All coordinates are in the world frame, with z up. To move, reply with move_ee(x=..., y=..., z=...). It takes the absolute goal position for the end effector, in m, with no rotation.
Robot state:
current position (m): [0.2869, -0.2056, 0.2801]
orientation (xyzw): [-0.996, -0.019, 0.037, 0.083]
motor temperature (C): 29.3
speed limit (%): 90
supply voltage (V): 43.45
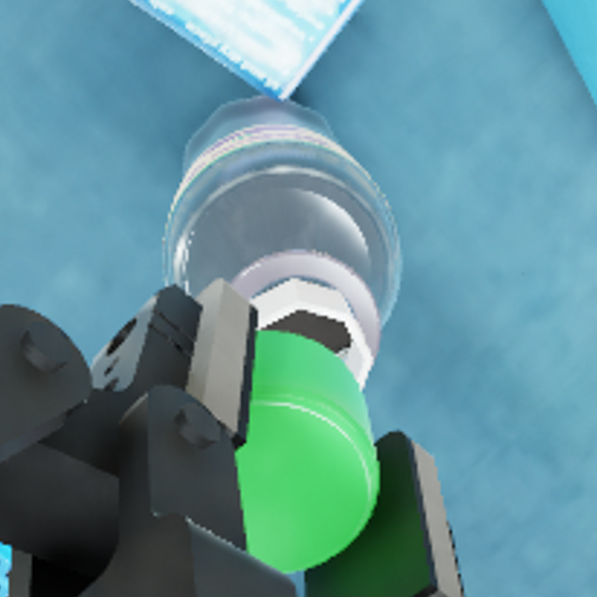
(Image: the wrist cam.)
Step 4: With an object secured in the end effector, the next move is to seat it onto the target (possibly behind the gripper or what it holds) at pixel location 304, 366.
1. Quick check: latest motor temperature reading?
29.3 C
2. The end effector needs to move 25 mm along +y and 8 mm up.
move_ee(x=0.2869, y=-0.1806, z=0.2881)
